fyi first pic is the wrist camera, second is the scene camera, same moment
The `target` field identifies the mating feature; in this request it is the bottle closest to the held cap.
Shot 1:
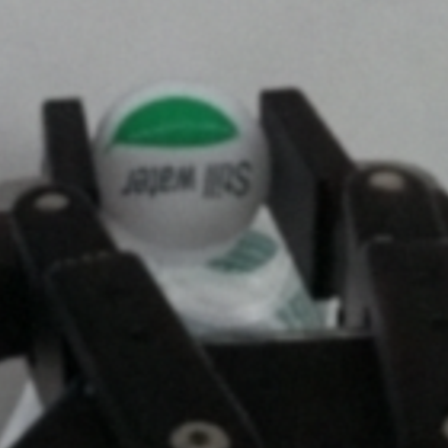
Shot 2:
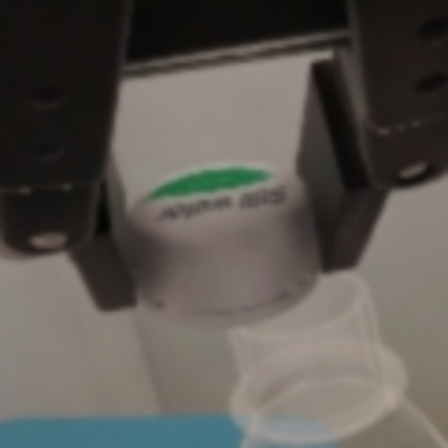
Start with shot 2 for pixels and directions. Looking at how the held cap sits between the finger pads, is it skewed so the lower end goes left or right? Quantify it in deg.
0°
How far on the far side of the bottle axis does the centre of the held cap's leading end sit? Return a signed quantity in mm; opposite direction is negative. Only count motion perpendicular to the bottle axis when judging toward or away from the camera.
5.8
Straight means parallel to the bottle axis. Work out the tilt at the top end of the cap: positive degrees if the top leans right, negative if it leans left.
+6°
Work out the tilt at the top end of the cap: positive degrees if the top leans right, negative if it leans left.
+6°
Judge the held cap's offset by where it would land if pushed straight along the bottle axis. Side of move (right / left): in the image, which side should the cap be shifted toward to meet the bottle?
Right
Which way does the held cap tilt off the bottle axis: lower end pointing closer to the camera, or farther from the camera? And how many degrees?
7° farther
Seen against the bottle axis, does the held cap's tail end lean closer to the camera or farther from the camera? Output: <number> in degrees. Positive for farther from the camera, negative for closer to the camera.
-7
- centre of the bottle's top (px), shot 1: (228, 217)
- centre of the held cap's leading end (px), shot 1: (171, 181)
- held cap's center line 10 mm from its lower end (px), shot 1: (177, 168)
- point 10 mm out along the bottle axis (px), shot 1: (231, 199)
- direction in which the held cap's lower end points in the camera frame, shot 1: [0.05, 0.33, 0.94]
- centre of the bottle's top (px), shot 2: (296, 301)
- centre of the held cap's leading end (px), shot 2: (229, 277)
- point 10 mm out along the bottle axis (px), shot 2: (283, 249)
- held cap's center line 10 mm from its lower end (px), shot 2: (222, 228)
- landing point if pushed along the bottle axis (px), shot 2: (236, 302)
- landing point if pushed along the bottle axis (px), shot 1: (170, 190)
